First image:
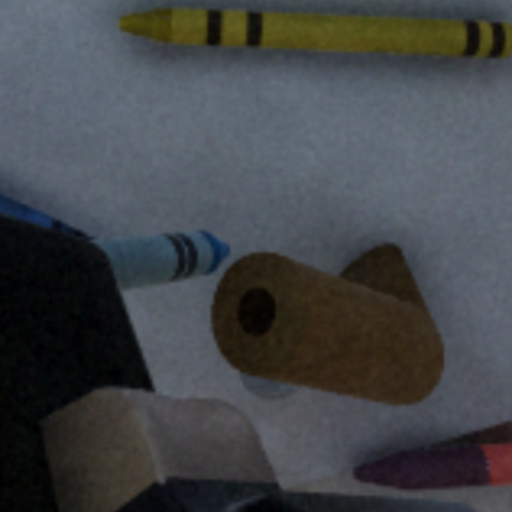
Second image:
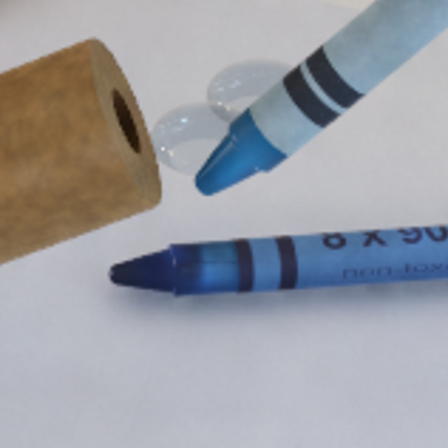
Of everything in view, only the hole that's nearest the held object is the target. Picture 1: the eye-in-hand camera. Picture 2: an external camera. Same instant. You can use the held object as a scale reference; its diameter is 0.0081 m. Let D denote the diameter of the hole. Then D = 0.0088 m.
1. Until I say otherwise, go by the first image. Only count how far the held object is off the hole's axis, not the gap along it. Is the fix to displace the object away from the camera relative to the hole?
No
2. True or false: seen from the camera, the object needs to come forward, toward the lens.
True
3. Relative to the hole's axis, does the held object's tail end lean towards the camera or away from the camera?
Towards
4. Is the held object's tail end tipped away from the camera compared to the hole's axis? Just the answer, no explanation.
No
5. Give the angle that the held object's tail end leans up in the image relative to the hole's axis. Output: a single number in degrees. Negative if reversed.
-13
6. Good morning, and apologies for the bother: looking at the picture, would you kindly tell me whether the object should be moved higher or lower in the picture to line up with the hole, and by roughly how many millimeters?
Lower, by 9.0 mm
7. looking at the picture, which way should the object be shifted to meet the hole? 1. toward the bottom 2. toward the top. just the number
1
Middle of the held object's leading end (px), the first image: (224, 249)
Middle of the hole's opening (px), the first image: (256, 311)
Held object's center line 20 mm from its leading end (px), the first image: (171, 257)
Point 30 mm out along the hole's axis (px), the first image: (143, 278)
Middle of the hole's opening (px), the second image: (126, 121)
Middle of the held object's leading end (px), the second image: (198, 189)
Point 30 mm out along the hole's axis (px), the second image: (352, 35)
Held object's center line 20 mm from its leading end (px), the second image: (317, 92)
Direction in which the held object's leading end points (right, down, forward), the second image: [-0.69, 0.63, 0.36]
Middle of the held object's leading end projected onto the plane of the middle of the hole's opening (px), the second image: (163, 203)
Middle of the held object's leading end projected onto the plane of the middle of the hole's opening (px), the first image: (240, 255)
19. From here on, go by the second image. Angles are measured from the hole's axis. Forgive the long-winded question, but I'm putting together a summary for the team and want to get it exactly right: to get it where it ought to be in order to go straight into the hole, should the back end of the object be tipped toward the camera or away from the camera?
Away
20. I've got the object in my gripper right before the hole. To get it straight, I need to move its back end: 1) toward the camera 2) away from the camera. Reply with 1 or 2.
2
